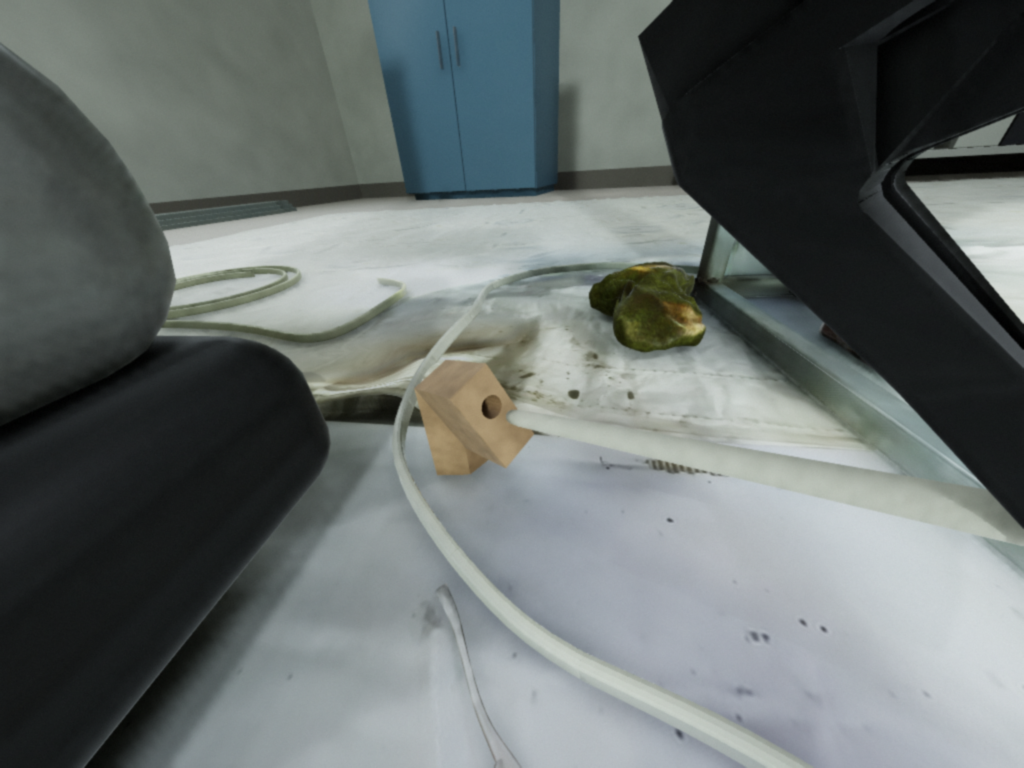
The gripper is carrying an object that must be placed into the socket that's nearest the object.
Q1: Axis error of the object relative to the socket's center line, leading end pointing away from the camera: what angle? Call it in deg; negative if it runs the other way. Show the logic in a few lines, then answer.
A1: Leading end at [508, 415]
50 mm back along its center line: [600, 434]
If it were straight, that would be at [600, 442]
The difference has a component of 2.5 px closer to the camera
At about 1.85 px/mm, that's 2.5 / 1.85 = 1.4 mm
Its tail end leans asin(1.4 / 50) = 2° that way, so its leading end points farther from the camera
Answer: +2
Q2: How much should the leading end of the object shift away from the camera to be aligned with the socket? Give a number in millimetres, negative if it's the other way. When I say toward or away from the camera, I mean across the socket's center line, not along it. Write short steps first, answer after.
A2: Leading end at [508, 415], socket at [491, 407]
Gap along the axis ≈ 0.9 mm
Pushed straight in, it lands at [507, 415]
Its miss has a component of 17.6 px farther from the camera
Scale that way ≈ 1.81 px/mm
Offset = 17.6 / 1.81 = 9.7 mm
Answer: -9.7
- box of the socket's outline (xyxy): [481, 395, 501, 418]
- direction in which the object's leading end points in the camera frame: [-0.60, -0.04, 0.80]
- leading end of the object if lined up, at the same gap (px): [493, 407]
